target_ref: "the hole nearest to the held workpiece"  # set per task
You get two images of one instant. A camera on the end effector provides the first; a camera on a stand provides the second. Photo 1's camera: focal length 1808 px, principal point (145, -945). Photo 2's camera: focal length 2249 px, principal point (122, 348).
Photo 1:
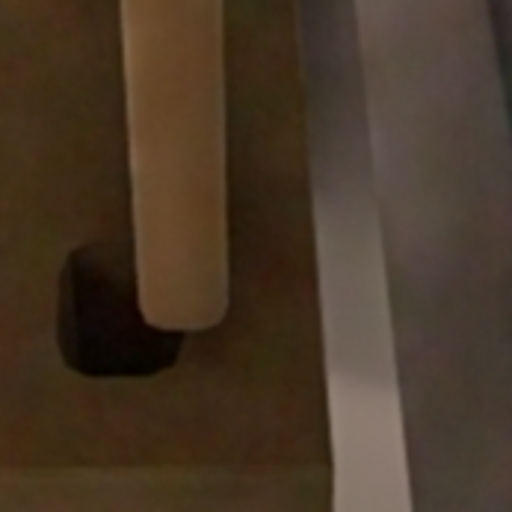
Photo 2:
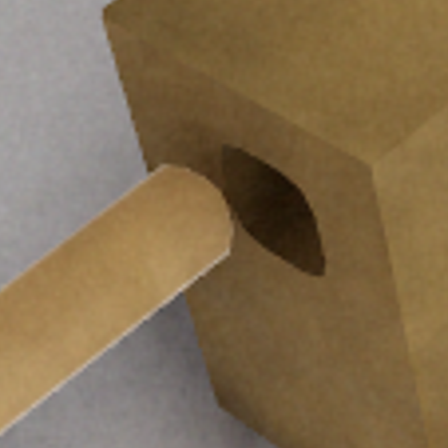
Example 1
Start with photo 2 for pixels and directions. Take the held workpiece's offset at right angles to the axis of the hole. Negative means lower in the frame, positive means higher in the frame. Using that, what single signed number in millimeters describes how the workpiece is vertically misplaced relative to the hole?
+4 mm
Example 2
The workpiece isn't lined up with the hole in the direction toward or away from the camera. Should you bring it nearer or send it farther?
Nearer
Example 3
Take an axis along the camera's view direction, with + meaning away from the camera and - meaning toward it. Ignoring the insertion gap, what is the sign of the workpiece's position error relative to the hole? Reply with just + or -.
+
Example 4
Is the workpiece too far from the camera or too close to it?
Too far from the camera, by 4 mm.
